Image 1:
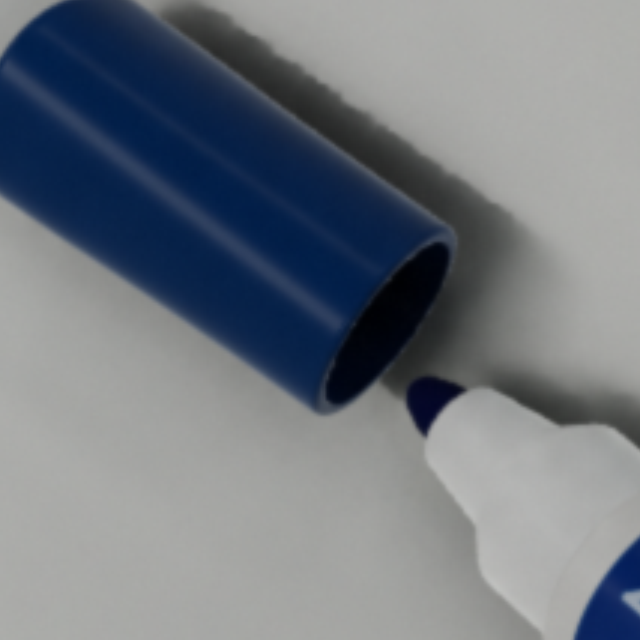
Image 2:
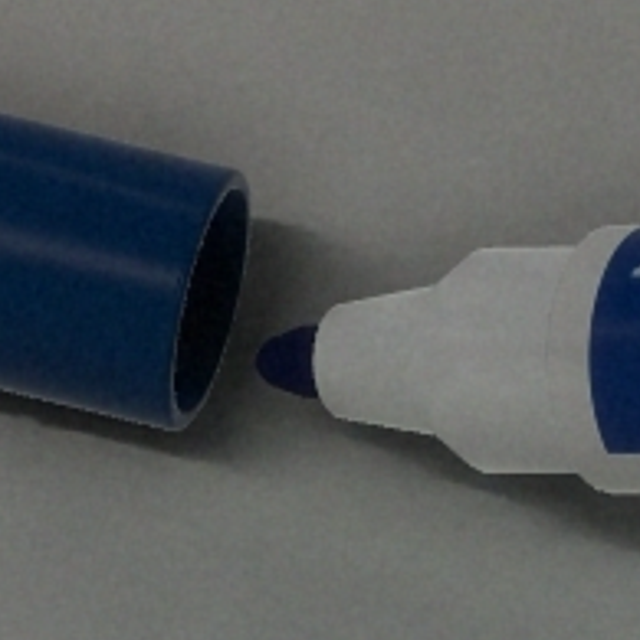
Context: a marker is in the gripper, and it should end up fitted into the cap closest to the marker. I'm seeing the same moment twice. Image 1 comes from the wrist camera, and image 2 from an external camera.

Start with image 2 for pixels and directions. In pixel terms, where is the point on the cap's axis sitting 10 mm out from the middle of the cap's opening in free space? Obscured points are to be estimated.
(371, 339)
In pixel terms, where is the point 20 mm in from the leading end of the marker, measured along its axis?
(549, 360)
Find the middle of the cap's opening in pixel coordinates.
(211, 301)
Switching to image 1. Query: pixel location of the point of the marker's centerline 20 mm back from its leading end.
(593, 541)
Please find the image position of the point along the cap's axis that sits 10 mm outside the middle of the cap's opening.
(500, 402)
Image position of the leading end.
(412, 384)
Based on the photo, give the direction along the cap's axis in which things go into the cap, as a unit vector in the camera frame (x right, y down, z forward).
[-0.82, -0.54, 0.20]
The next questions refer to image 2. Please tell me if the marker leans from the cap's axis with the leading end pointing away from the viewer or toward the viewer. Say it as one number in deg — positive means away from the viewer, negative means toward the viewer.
+21
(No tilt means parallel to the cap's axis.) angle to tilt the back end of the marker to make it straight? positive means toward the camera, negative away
-21°
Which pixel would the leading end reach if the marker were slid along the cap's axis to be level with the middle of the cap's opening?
(198, 347)
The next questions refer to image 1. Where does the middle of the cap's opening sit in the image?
(388, 323)
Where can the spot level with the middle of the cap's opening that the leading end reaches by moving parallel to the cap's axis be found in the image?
(372, 356)
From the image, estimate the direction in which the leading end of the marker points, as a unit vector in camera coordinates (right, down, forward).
[-0.69, -0.44, 0.58]
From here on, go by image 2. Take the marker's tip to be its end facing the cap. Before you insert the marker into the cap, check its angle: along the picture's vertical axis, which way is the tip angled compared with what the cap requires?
Down
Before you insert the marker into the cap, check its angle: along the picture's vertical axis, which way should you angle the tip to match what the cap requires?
Up
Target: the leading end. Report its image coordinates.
(256, 361)
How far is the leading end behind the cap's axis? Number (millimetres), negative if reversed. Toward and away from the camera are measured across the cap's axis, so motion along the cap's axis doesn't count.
-1
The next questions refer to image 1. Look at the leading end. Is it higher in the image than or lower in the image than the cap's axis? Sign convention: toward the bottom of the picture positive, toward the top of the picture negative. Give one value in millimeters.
+3
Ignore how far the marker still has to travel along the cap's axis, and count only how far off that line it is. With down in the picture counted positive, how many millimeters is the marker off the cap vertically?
3 mm
